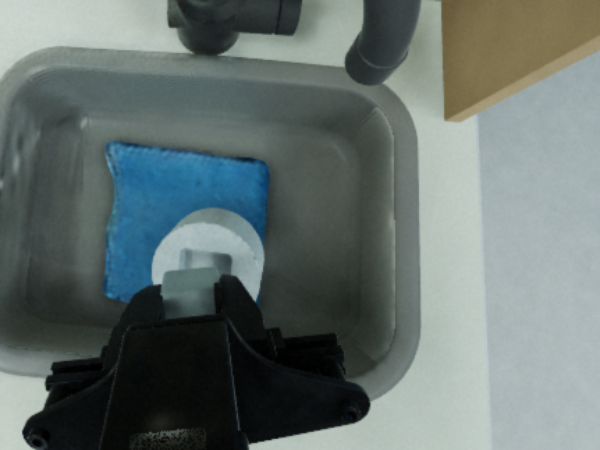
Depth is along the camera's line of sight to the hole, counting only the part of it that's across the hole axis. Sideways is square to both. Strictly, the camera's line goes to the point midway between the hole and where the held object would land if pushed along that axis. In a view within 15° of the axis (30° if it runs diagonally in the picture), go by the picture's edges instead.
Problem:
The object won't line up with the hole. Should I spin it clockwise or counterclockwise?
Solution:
Spin it 10° clockwise.
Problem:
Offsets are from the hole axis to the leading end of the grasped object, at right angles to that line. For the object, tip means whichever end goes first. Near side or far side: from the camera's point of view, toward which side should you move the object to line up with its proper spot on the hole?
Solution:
Far side
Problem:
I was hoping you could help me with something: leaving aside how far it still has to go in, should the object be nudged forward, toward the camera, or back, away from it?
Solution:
back
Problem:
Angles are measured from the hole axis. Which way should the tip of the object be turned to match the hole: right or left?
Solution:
Right
